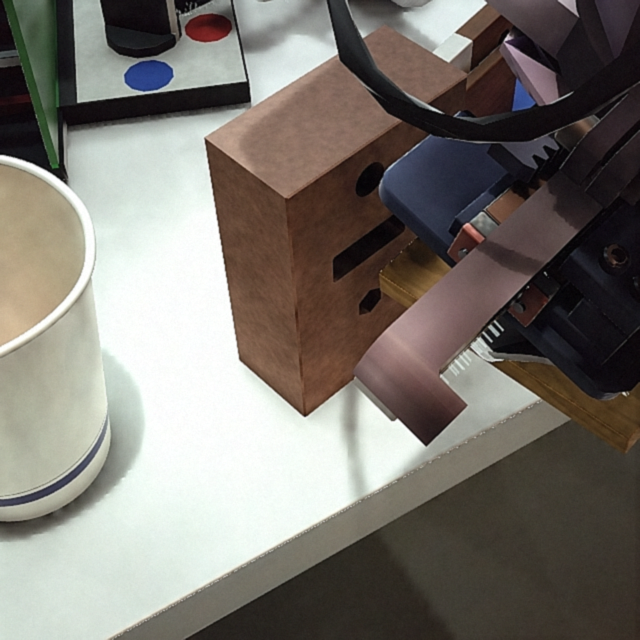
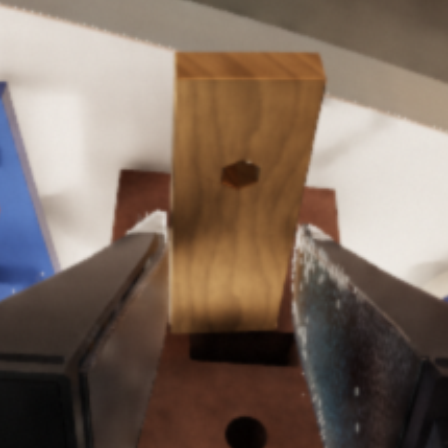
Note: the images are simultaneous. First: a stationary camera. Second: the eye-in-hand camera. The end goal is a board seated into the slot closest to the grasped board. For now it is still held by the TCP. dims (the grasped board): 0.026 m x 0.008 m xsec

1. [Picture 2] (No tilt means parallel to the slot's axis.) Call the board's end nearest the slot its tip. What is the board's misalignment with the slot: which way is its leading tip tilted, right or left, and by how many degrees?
Right, 4 degrees

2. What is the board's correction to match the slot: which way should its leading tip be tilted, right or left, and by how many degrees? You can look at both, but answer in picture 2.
Left, 4 degrees

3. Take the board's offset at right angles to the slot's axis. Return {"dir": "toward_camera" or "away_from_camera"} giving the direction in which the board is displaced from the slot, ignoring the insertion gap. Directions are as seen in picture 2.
{"dir": "away_from_camera"}

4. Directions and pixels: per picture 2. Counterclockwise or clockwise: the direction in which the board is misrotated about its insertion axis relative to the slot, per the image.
counterclockwise

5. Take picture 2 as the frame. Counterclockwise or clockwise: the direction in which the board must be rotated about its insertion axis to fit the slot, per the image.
clockwise

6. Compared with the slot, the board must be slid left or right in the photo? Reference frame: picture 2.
Right

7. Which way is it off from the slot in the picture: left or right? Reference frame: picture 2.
Left

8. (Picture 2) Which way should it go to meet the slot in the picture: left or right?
Right
